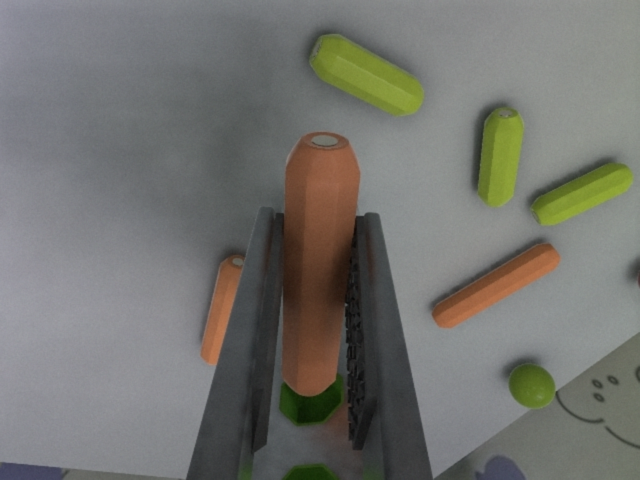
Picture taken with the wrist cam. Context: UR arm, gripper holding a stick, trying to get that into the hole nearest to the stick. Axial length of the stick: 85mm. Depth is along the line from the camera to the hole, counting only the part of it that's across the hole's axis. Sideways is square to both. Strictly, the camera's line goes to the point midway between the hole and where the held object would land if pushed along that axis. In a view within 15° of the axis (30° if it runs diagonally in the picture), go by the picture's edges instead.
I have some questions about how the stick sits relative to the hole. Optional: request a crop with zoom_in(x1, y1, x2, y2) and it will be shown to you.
zoom_in(130, 200, 400, 470)
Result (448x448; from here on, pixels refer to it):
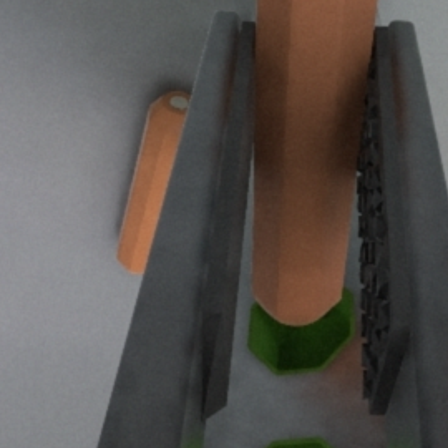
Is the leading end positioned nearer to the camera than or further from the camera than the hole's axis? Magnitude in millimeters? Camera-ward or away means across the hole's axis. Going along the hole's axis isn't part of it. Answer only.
further, 1.4 mm
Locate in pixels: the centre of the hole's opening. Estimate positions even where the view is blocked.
(300, 320)
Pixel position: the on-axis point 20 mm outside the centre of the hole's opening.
(272, 265)
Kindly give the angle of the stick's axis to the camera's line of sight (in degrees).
38.0°
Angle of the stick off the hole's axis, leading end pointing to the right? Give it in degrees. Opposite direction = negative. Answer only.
-19.3
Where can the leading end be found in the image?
(295, 303)
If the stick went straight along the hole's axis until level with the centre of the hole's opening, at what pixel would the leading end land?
(300, 313)
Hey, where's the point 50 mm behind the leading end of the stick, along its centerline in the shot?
(309, 103)
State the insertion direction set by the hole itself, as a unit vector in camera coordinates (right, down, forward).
[0.25, 0.72, 0.65]
